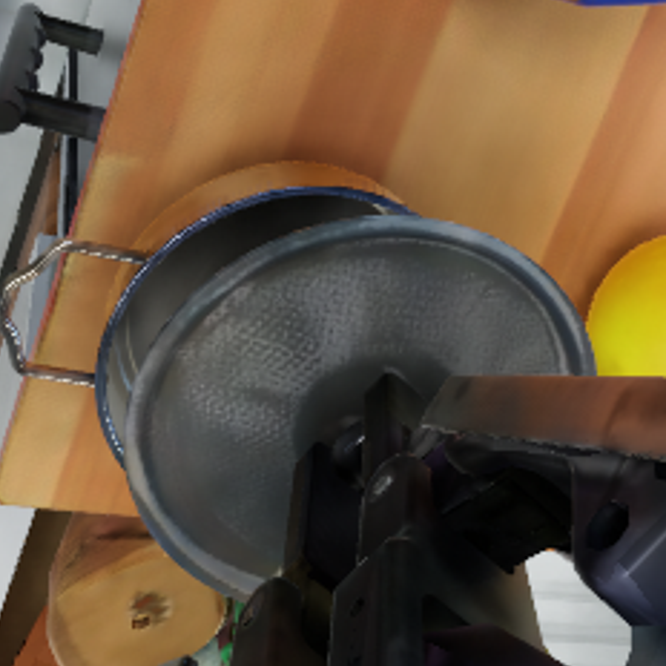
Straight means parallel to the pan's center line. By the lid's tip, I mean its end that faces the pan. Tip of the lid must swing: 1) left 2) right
1
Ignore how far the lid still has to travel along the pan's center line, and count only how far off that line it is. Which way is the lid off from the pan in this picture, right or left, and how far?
Right, 9.3 mm
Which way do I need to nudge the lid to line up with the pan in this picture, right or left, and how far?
Left, 9.3 mm
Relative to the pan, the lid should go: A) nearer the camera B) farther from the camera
B
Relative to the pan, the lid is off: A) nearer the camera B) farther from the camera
A
